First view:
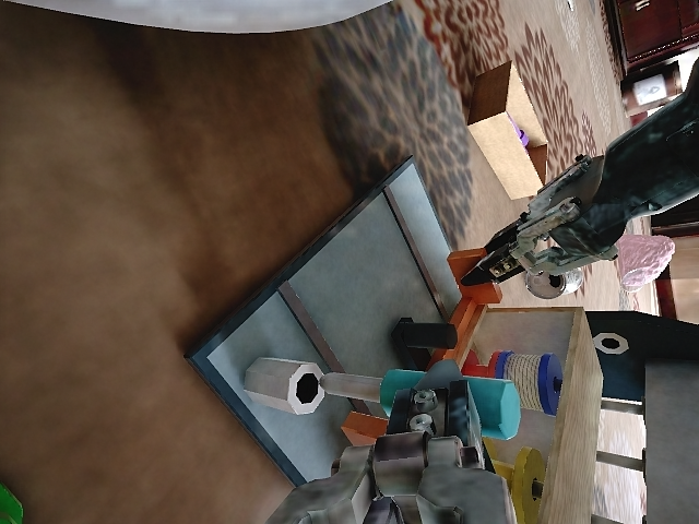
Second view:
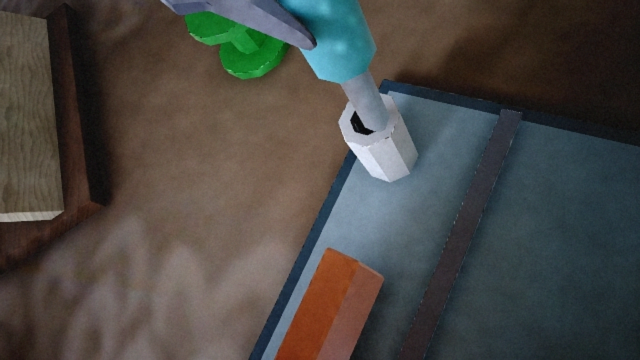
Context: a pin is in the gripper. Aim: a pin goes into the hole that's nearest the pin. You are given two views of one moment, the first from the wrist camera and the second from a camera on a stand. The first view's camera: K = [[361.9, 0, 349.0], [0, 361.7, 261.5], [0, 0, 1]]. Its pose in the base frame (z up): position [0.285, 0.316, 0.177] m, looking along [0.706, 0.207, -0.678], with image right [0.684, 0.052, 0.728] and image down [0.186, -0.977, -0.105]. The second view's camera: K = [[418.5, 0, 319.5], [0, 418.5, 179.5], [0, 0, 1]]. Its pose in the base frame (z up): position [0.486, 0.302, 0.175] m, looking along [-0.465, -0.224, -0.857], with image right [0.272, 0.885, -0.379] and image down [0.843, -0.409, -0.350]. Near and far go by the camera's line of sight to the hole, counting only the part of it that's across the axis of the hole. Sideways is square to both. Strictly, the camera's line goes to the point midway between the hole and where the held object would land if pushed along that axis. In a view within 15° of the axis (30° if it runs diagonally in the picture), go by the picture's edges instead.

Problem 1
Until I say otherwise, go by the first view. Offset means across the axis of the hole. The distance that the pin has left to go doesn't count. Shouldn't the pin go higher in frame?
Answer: No
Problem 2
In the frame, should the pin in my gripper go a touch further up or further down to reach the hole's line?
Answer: down
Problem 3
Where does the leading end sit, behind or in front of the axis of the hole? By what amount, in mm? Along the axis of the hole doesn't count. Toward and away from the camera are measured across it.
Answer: 6 mm behind
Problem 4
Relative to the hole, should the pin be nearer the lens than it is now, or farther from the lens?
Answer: Nearer
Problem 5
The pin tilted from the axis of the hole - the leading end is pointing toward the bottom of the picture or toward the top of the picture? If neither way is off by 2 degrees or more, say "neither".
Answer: neither
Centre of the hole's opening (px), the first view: [307, 388]
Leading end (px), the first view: [322, 381]
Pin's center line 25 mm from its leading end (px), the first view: [363, 387]
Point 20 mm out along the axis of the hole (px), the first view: [338, 394]
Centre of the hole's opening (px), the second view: [368, 118]
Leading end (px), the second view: [379, 125]
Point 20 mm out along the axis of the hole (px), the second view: [351, 88]
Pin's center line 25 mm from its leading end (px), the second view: [360, 87]
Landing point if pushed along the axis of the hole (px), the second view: [381, 129]
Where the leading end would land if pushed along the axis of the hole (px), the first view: [318, 381]
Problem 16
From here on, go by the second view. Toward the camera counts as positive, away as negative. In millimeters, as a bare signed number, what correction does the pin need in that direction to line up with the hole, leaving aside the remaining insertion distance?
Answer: -7
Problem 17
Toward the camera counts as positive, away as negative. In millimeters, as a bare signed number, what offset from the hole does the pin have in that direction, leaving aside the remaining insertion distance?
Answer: 7
